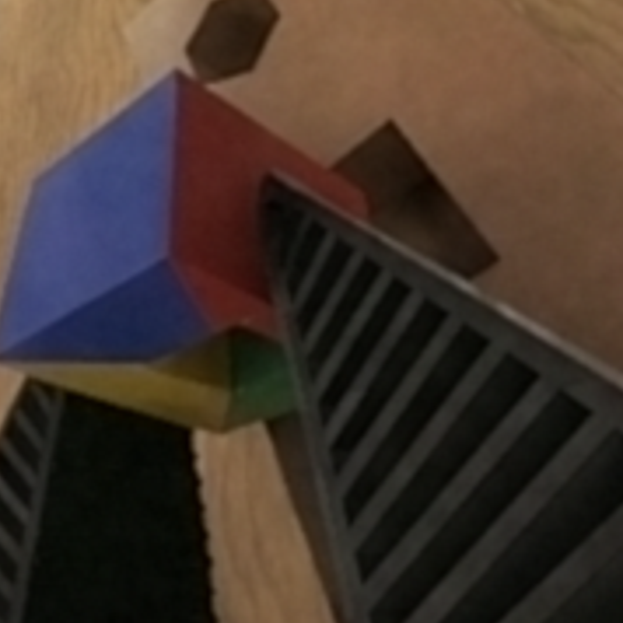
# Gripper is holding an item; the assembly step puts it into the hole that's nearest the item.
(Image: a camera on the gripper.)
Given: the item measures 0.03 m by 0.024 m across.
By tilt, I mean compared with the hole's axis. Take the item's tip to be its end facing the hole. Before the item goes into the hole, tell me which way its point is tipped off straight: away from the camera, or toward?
Toward
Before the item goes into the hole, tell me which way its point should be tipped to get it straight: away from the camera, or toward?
Away
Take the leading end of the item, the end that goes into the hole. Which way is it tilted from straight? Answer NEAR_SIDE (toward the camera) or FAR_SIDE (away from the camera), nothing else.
NEAR_SIDE
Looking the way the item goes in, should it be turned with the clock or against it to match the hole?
Against it
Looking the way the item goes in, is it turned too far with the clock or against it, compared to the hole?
With it
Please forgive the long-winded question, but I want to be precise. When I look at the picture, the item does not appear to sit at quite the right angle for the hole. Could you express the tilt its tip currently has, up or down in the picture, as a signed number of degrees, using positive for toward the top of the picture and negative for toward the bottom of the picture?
-3°
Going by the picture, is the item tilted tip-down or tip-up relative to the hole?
tip-down
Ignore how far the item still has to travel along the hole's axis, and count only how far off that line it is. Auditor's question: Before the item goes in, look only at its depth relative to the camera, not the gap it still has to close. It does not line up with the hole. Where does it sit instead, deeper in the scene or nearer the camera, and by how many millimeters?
Deeper in the scene, 3 mm
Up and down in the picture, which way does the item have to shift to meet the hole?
Up
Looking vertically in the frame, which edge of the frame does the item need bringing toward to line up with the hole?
The top edge
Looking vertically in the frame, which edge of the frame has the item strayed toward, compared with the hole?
The bottom edge
